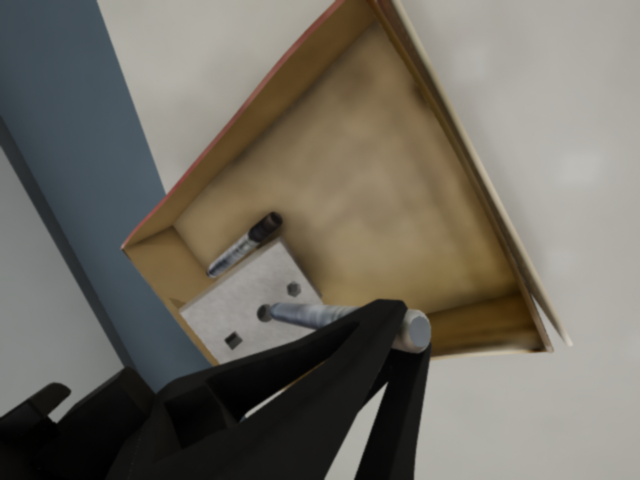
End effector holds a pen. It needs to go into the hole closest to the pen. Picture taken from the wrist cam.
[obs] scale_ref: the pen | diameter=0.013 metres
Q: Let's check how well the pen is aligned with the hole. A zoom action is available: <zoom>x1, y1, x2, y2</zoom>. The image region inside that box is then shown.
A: <zoom>230, 250, 330, 350</zoom>
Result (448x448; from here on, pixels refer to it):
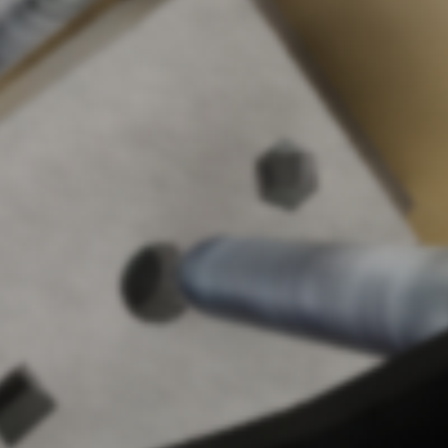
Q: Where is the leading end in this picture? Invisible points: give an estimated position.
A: (189, 272)
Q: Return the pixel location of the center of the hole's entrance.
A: (160, 283)
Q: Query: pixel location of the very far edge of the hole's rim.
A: (197, 292)
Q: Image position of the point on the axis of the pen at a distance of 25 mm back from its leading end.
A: (239, 279)
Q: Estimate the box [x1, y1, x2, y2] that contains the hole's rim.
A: [120, 242, 198, 324]
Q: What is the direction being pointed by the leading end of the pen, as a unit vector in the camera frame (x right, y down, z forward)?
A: [-0.46, 0.17, 0.87]
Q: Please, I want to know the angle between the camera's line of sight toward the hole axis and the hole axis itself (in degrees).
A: 17
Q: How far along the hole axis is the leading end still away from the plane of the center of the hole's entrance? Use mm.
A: Can't tell exactly from this far: roughly 0 to 21 mm. A closer look would help.
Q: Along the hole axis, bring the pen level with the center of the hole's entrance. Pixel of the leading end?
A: (175, 269)
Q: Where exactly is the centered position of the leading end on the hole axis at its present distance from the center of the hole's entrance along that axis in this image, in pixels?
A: (173, 286)
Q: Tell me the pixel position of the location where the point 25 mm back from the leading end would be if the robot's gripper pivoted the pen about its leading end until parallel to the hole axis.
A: (238, 284)
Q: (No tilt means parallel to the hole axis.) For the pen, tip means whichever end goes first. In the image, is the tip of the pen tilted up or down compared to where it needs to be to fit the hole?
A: down
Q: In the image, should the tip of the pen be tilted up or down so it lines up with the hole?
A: up
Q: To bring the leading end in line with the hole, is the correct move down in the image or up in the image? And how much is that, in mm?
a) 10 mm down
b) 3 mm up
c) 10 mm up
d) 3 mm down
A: d
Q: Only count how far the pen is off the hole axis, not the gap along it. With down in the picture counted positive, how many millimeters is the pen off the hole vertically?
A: -3 mm
